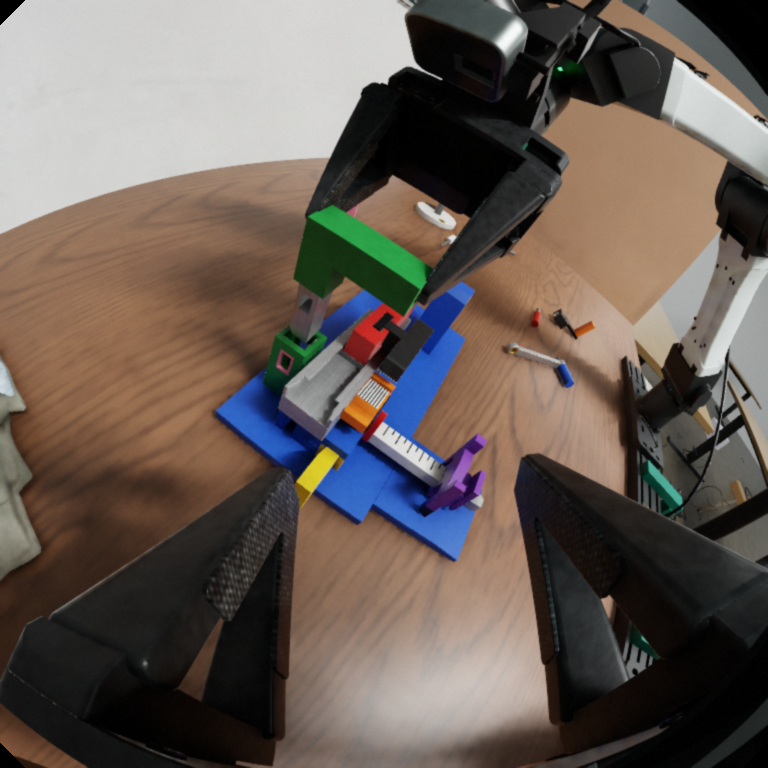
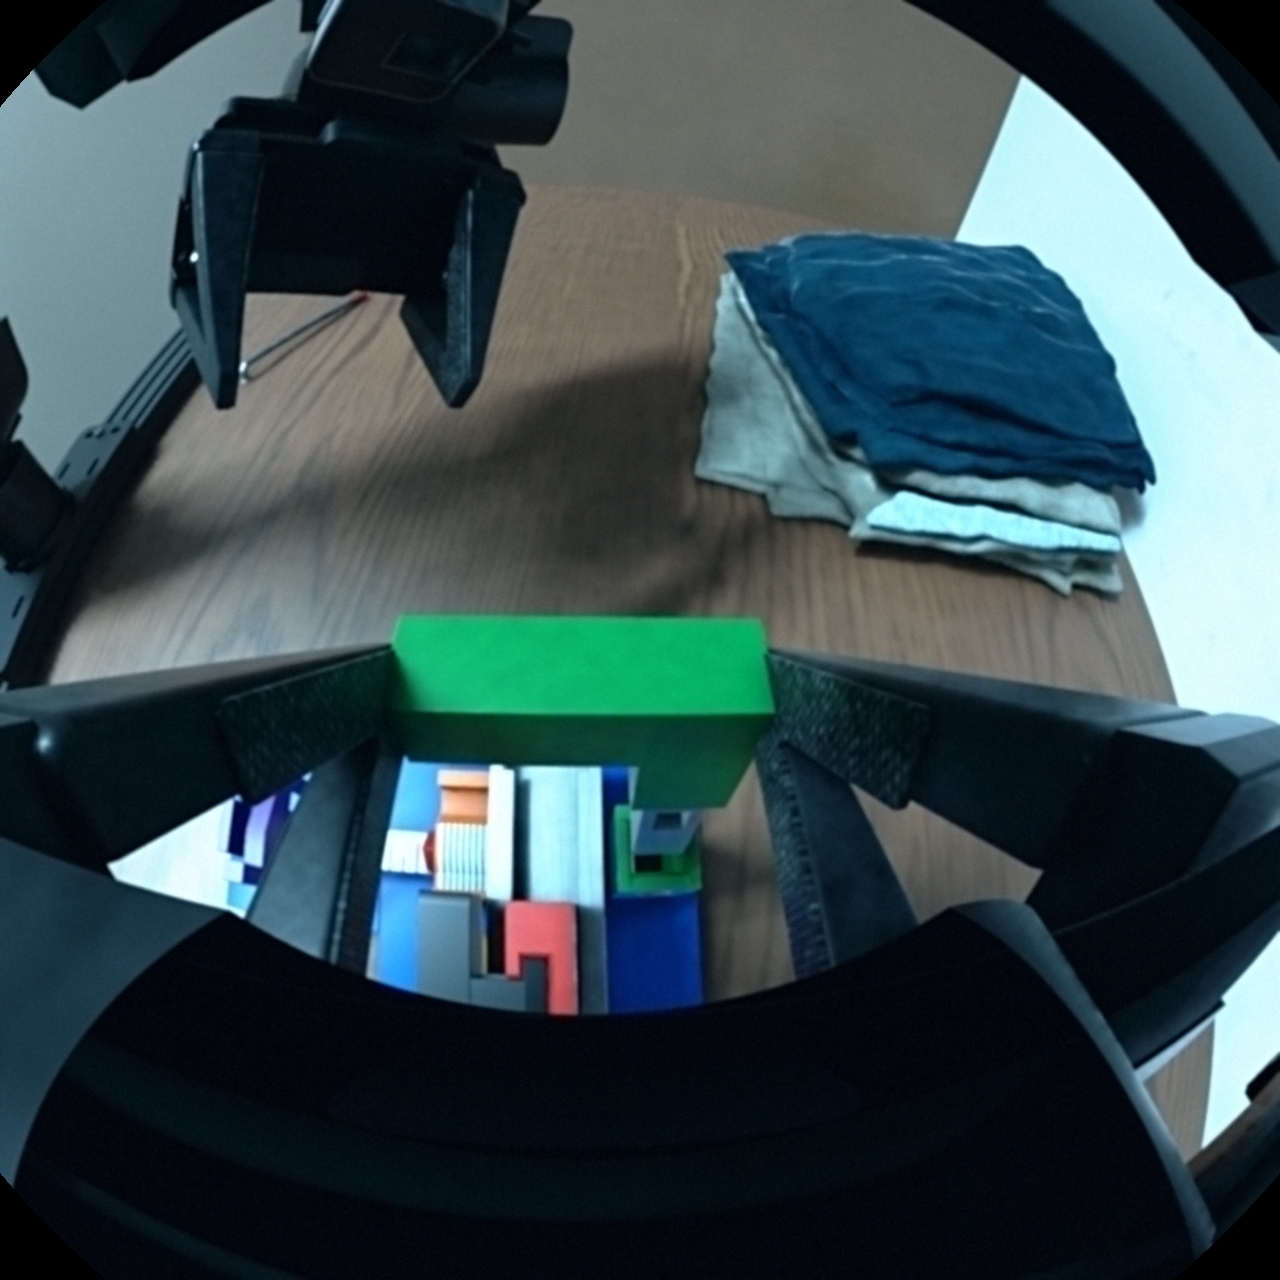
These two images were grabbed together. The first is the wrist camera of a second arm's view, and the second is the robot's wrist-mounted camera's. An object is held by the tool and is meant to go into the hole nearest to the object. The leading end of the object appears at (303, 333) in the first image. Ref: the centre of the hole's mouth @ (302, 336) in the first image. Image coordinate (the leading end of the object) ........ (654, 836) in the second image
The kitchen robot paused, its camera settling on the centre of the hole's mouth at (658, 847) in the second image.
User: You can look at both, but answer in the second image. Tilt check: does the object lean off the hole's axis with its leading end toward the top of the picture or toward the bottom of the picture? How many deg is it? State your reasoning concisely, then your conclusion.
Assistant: Leading end at (654, 836)
50 mm back along its center line: (678, 762)
If it were straight, that would be at (682, 801)
The difference has a component of 39.1 px toward the top of the picture
At about 4.74 px/mm, that's 39.1 / 4.74 = 8.2 mm
Its tail end leans asin(8.2 / 50) = 9° that way, so its leading end points toward the bottom of the picture
=> 9° down

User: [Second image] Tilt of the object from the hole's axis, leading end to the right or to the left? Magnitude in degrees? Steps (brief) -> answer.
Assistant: Leading end at (654, 836)
50 mm back along its center line: (678, 762)
If it were straight, that would be at (682, 801)
The difference has a component of 2.8 px to the left
At about 4.86 px/mm, that's 2.8 / 4.86 = 0.6 mm
Its tail end leans asin(0.6 / 50) = 1° that way, so its leading end points to the right
=> 1° right

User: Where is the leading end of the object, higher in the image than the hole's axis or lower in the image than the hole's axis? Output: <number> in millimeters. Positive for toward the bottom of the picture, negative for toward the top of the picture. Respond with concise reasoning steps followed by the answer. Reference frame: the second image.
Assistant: Leading end at (654, 836), hole at (658, 847)
Gap along the axis ≈ 5.6 mm
Pushed straight in, it lands at (652, 838)
Its miss has a component of 8.6 px toward the top of the picture
Scale that way ≈ 3.33 px/mm
Offset = 8.6 / 3.33 = 2.6 mm
=> -2.6

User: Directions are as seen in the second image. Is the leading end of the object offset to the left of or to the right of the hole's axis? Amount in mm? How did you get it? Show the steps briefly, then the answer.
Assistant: Leading end at (654, 836), hole at (658, 847)
Gap along the axis ≈ 5.6 mm
Pushed straight in, it lands at (652, 838)
Its miss has a component of 5.8 px to the left
Scale that way ≈ 3.41 px/mm
Offset = 5.8 / 3.41 = 1.7 mm
=> 1.7 mm left
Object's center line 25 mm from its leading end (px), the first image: (310, 306)
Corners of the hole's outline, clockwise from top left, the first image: (284, 335), (299, 323), (319, 337), (304, 349)
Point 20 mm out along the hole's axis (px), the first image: (310, 313)
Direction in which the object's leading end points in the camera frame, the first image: [-0.33, 0.49, 0.80]
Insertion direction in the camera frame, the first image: [-0.40, 0.60, 0.70]
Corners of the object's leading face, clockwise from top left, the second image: (633, 817), (673, 816), (676, 854), (634, 856)
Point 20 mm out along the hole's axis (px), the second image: (667, 838)
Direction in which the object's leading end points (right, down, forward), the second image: [-0.08, 0.60, 0.79]
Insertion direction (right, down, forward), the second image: [-0.09, 0.46, 0.88]
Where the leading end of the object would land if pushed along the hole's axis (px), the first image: (301, 339)
